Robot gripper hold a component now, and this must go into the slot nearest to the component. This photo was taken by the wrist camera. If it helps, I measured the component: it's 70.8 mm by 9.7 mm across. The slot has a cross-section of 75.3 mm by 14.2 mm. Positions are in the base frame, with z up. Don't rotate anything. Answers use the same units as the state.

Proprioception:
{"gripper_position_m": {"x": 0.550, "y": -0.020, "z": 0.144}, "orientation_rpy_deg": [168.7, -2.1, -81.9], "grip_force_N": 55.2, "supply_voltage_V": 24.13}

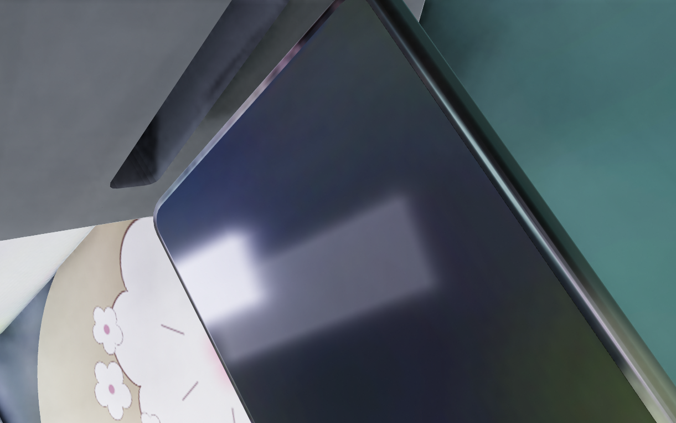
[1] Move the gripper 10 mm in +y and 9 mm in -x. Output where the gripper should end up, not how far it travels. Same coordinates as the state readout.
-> {"x": 0.541, "y": -0.010, "z": 0.144}

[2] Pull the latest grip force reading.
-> 55.2 N
